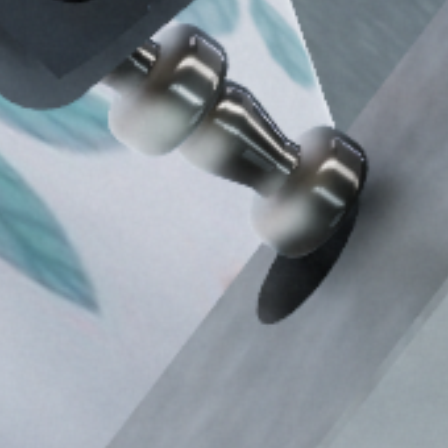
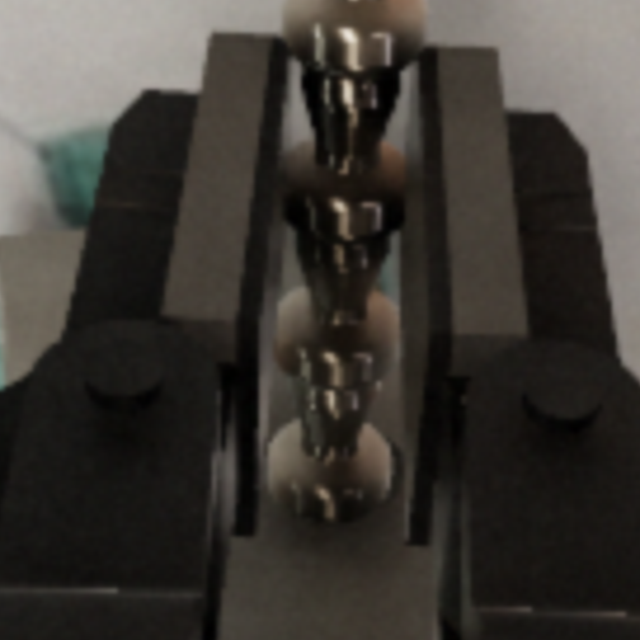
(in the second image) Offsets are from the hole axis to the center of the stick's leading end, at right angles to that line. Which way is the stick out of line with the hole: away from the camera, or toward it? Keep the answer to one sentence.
It is out of line toward the camera.
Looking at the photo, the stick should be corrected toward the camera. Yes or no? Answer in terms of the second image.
No
